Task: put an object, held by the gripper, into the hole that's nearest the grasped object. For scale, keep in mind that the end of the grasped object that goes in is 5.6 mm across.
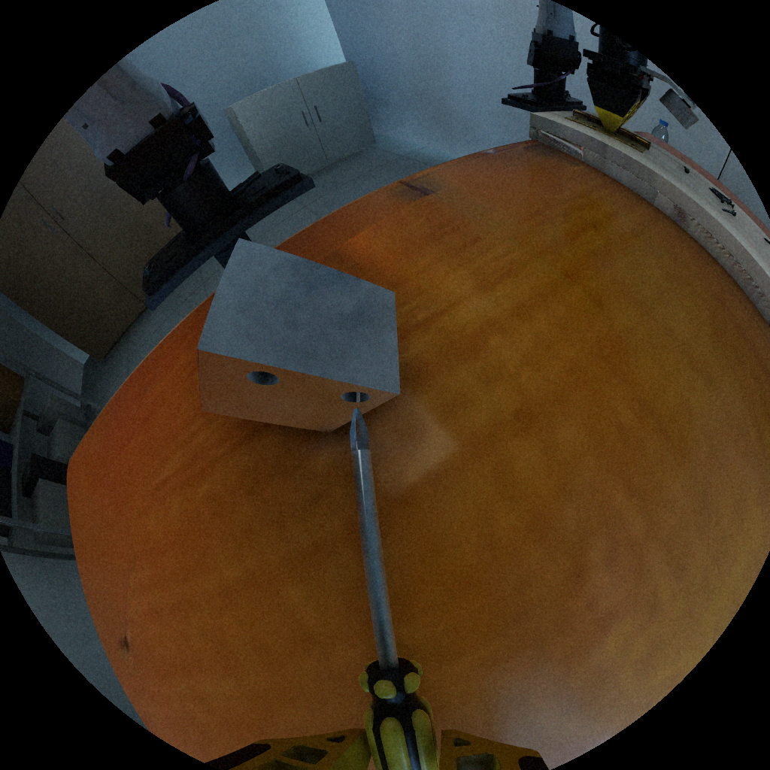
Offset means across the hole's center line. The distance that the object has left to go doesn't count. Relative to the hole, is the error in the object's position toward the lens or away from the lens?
Toward the lens
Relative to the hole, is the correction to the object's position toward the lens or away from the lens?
Away from the lens
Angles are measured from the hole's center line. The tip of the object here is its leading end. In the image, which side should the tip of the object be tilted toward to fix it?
Right
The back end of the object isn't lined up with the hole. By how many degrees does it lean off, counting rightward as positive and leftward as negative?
+5°
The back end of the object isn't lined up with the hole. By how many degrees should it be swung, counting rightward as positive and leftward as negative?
-5°
